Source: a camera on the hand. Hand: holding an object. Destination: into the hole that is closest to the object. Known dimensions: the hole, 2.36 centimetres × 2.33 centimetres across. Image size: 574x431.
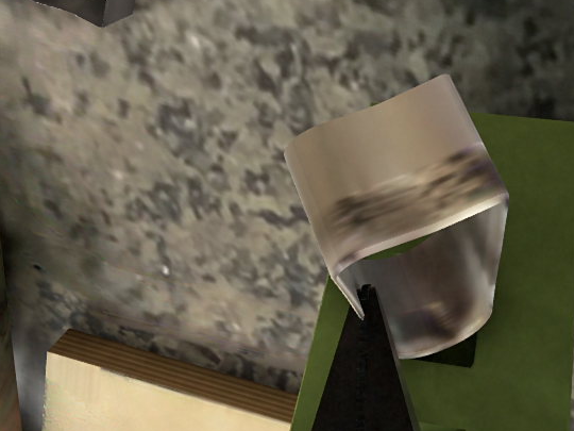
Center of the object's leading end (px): (422, 301)
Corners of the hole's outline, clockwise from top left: (367, 249), (486, 264), (473, 368), (345, 349)
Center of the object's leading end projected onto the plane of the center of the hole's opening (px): (421, 322)
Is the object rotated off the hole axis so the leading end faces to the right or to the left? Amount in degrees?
5° right
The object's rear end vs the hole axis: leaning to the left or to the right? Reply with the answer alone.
Left
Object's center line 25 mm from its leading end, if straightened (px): (424, 216)
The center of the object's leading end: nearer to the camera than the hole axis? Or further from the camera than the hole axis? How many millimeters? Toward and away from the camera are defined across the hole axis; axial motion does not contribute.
3.6 mm nearer
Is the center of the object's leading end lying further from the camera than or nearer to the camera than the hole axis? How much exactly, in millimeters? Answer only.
3.6 mm nearer
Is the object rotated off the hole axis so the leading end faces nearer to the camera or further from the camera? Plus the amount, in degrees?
16° further
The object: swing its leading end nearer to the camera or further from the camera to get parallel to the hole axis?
Nearer
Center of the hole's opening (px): (417, 305)
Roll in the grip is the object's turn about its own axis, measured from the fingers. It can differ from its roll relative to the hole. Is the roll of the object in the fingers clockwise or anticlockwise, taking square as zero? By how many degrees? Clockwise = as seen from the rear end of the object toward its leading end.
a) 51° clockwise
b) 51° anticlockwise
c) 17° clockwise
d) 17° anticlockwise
d
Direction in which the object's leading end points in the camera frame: [0.19, 0.38, 0.91]
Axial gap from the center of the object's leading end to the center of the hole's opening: 7.1 mm
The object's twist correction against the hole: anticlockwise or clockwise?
The twist correction is clockwise.
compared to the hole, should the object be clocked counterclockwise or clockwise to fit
clockwise
